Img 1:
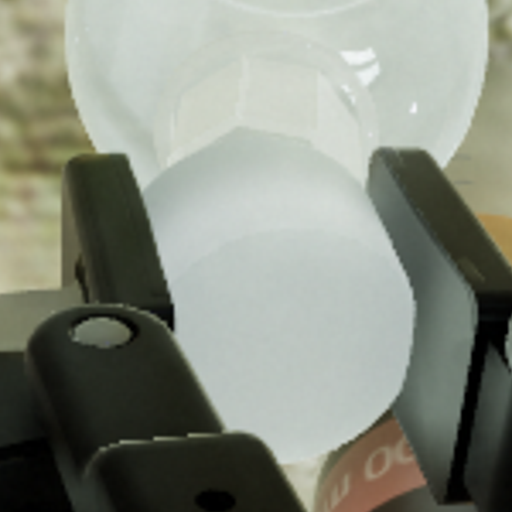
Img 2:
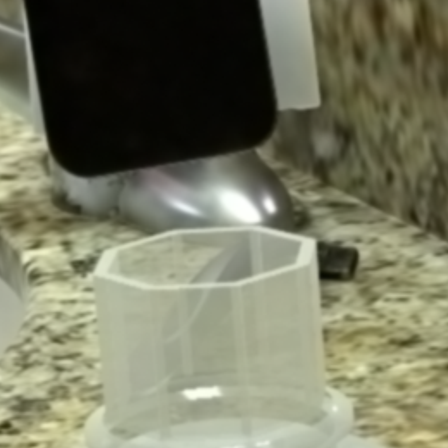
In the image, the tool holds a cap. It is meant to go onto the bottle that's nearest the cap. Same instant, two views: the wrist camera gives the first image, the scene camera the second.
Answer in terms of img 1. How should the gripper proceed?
Swing the cap's rear end 14° to the left, pivoting on its leading end. Move the cap 0.0017 m further from the camera. Then guide it straight on.
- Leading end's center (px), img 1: [247, 258]
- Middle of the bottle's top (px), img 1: [258, 206]
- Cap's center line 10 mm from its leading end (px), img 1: [265, 309]
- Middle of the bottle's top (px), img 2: [205, 256]
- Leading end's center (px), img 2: [177, 121]
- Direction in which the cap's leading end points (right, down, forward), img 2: [0.10, 0.99, 0.04]
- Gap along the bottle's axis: 0.0145 m
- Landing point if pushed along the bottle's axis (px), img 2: [188, 259]
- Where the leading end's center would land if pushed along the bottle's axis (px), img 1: [255, 193]
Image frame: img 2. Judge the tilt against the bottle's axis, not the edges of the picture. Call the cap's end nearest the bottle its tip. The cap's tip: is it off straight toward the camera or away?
Toward, by 14°.
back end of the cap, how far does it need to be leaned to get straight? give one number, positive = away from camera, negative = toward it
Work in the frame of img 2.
-14°
